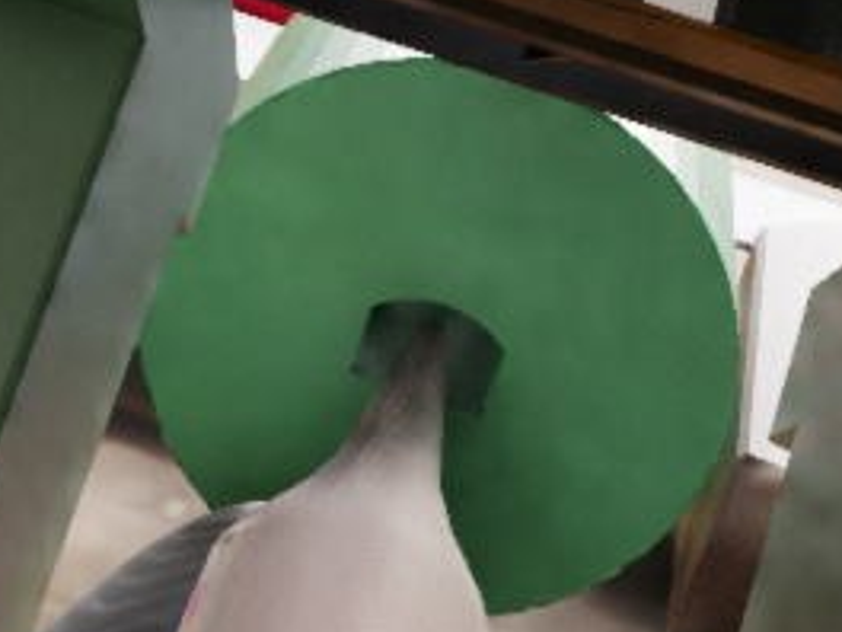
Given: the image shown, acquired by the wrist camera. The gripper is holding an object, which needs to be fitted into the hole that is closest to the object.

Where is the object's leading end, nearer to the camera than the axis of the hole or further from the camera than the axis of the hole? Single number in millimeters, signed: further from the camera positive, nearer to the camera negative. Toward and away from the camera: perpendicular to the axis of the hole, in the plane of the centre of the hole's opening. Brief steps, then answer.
Leading end at (431, 338), hole at (430, 350)
Gap along the axis ≈ 1.0 mm
Pushed straight in, it lands at (432, 334)
Its miss has a component of 15.5 px nearer to the camera
Scale that way ≈ 9.4 px/mm
Offset = 15.5 / 9.4 = 1.6 mm
So: -1.6
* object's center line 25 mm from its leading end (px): (398, 448)
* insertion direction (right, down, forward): [0.18, -0.27, 0.95]
